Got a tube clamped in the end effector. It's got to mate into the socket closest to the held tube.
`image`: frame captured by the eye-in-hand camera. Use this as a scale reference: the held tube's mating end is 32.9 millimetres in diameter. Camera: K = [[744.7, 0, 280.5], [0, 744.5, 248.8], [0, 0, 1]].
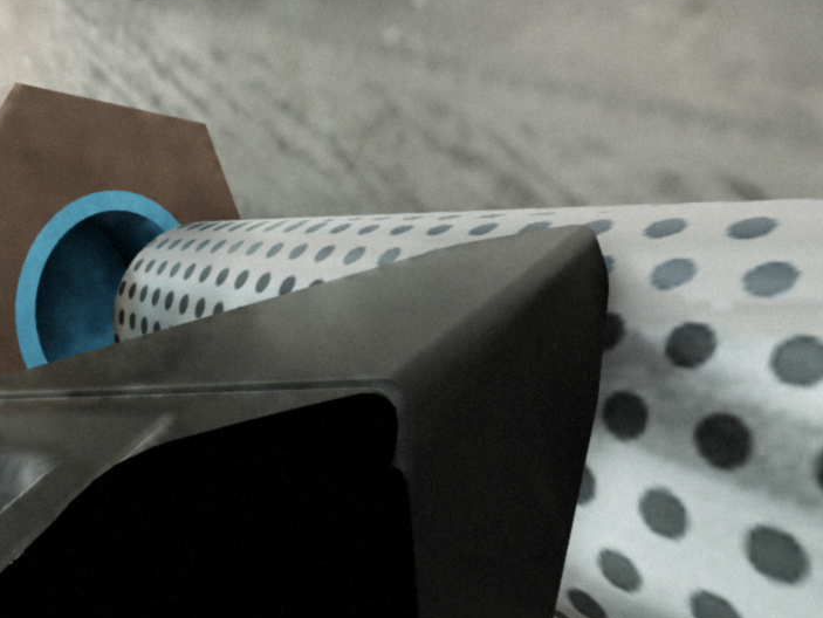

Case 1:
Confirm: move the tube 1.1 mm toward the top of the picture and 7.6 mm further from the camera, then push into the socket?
No. That move goes the wrong way. Swing the tube's tail end 4 degrees toward the top of the picture and 20 degrees further from the camera, pivoting on its leading end. Shift the tube 1.1 mm toward the top of the picture and 7.6 mm nearer to the camera. Then guide it straight in.
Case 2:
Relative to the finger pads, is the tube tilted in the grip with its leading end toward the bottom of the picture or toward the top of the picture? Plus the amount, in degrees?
0 degrees
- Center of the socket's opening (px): (120, 305)
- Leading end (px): (206, 317)
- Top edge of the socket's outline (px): (128, 211)
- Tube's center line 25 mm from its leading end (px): (277, 335)
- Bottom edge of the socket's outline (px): (113, 403)
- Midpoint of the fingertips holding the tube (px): (578, 436)
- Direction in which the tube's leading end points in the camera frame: [-0.49, -0.02, 0.87]
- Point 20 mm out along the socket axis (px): (199, 310)
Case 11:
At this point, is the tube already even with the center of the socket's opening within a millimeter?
No
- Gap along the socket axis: 13.9 mm
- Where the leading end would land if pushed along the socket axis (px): (154, 313)
